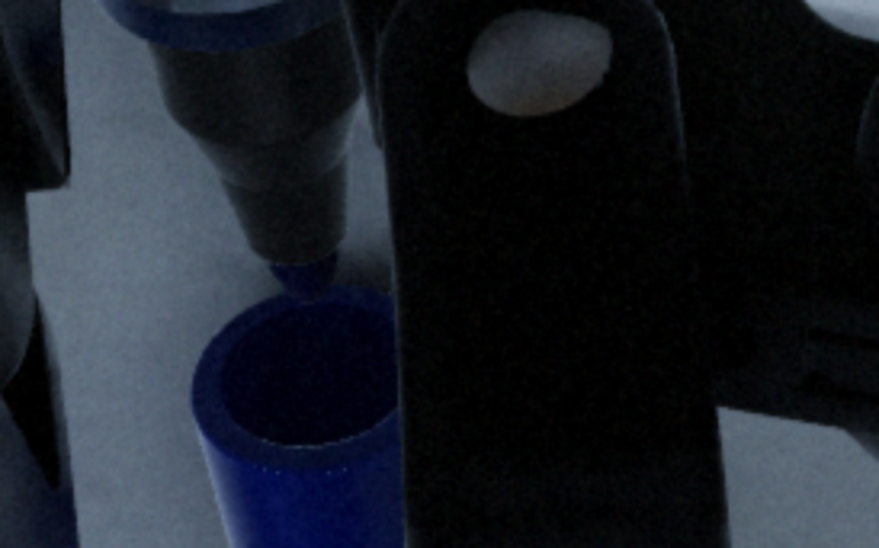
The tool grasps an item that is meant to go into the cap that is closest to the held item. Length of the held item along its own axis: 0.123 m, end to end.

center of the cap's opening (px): (316, 372)
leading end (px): (311, 297)
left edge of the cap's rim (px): (218, 393)
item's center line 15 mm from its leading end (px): (278, 138)
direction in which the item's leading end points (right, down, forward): [0.15, 0.70, 0.70]
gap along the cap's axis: 9 mm
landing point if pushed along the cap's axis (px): (331, 394)
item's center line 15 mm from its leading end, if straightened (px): (274, 125)
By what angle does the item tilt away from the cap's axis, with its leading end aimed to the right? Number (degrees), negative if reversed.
-0.3
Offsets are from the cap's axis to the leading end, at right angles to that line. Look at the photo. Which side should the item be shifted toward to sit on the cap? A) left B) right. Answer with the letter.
A
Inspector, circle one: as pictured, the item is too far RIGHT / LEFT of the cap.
Right
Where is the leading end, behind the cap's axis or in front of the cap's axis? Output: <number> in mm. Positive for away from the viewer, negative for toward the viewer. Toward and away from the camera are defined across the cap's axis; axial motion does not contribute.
-2
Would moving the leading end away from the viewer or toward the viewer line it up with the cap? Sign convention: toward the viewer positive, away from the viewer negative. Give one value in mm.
-2
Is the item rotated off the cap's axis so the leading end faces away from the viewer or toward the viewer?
away
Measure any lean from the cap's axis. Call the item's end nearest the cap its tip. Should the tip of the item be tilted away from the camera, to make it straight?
No
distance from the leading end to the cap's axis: 2 mm
